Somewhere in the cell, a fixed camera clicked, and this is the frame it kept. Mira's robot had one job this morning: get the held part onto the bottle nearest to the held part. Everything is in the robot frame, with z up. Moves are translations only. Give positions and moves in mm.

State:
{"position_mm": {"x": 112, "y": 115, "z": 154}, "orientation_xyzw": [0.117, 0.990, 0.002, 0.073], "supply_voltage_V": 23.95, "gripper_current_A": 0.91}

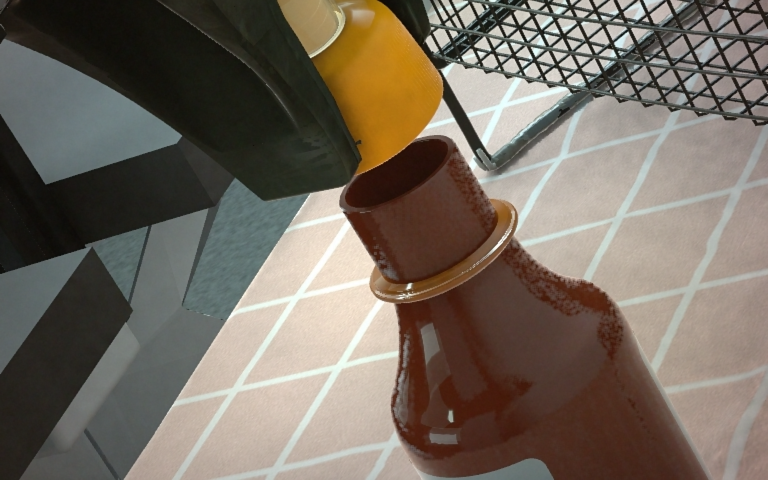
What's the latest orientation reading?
[0.117, 0.990, 0.002, 0.073]

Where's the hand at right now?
{"x": 112, "y": 115, "z": 154}

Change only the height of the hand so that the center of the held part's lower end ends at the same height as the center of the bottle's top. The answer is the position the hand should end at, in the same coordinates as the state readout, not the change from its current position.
{"x": 112, "y": 115, "z": 143}
